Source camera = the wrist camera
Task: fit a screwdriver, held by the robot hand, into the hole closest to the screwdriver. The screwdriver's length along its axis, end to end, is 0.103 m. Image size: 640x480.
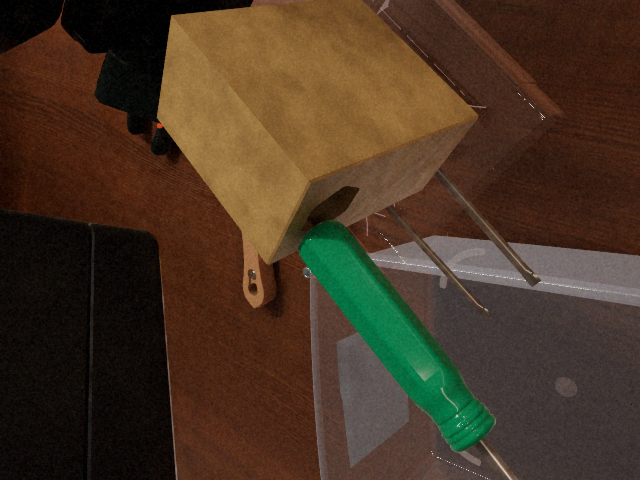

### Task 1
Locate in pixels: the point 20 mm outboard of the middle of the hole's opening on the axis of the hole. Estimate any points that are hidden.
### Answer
(388, 279)
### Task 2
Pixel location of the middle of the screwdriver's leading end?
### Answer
(314, 230)
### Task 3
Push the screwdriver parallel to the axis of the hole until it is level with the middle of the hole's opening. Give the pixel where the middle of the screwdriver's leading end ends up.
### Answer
(310, 226)
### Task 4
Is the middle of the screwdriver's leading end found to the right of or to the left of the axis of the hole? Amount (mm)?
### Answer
5.7 mm left
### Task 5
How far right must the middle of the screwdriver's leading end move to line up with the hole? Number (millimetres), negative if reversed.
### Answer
5.7
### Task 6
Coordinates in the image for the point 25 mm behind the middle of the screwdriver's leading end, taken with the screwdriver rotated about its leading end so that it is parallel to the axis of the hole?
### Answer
(387, 321)
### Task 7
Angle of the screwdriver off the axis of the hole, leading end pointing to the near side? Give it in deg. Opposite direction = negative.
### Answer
0.0
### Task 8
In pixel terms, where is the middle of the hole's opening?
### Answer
(330, 209)
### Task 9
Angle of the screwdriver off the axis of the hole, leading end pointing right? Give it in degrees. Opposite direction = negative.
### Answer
0.6
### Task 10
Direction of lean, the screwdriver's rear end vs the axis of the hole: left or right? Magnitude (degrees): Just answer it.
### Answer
0.6° left
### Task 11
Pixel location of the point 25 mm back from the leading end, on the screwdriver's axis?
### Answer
(386, 322)
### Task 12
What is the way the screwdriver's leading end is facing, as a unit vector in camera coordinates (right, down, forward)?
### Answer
[-0.59, -0.75, 0.28]
